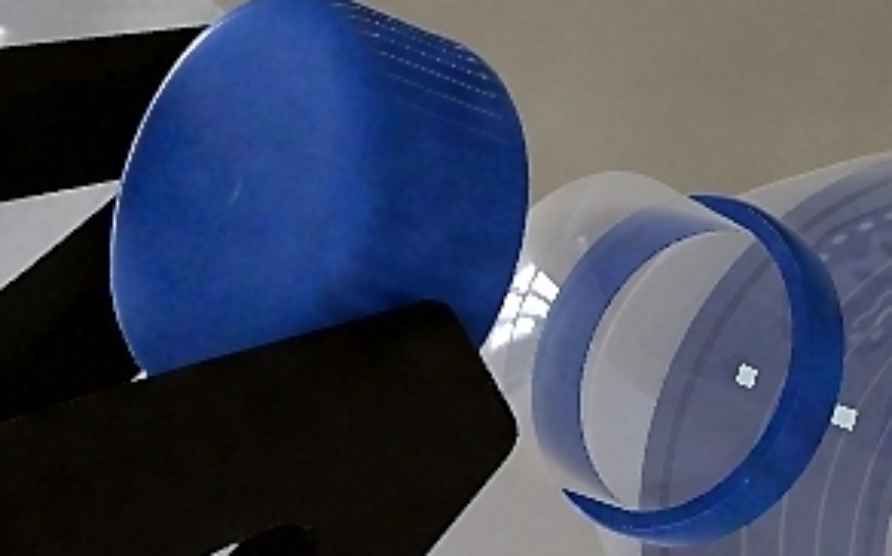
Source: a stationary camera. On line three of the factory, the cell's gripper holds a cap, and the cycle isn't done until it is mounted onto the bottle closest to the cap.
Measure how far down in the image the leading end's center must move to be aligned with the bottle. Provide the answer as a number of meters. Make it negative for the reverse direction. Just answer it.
-0.0002
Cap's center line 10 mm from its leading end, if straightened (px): (272, 192)
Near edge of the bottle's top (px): (697, 374)
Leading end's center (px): (379, 239)
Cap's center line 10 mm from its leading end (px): (266, 200)
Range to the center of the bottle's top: 14.5 cm

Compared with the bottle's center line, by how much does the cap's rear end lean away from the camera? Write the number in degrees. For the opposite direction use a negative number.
2
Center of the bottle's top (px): (582, 324)
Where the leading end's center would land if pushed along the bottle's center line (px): (581, 326)
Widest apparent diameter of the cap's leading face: 422 px
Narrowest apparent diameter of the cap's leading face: 261 px
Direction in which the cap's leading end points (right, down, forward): [0.67, 0.24, 0.70]
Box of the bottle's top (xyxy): [462, 171, 713, 481]
